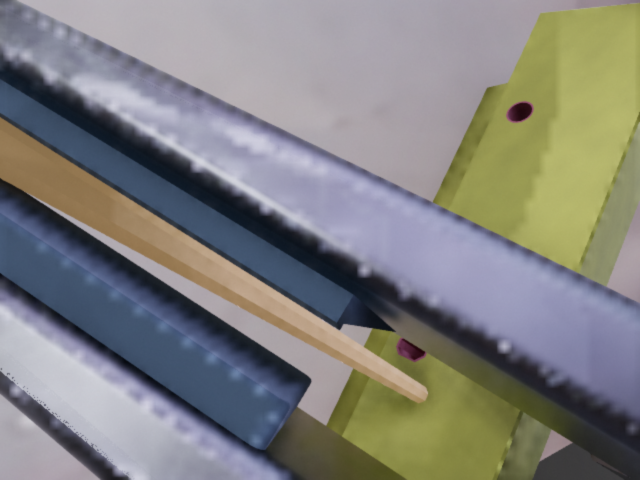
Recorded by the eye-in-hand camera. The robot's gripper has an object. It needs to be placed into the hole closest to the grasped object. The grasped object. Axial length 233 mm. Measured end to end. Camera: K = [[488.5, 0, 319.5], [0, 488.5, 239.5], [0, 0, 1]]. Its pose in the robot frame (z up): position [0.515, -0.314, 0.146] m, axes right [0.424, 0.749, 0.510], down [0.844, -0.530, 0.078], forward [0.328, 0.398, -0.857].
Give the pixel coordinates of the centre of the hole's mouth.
[413, 345]
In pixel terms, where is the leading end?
[417, 393]
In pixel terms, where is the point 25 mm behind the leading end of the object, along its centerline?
[366, 362]
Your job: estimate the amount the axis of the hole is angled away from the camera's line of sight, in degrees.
29.3 degrees
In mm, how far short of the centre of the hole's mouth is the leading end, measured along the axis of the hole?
2 mm
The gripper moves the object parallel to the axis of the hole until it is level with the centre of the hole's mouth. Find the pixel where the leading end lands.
[421, 395]
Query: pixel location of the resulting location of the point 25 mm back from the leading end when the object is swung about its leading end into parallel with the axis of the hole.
[369, 367]
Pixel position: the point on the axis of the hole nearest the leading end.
[409, 342]
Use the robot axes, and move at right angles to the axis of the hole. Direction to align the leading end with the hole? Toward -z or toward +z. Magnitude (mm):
-z, 8 mm
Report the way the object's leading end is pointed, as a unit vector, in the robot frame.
[0.86, 0.45, -0.24]
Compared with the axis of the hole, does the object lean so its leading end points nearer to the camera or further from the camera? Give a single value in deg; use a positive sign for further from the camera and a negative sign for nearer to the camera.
-3.0
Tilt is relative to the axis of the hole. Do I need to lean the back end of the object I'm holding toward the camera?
Yes.
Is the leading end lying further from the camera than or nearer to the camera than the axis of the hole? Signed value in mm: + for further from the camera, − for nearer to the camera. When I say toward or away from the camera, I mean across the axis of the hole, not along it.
-9
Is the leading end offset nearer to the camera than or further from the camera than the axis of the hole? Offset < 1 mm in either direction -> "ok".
Nearer
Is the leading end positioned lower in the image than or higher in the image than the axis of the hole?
Lower
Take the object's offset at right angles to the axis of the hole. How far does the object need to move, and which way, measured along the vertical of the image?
10 mm toward the top
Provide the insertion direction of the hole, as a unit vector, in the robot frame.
[0.84, 0.46, -0.29]
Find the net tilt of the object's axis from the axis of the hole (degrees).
3.2 degrees
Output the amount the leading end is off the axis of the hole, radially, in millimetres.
13 mm
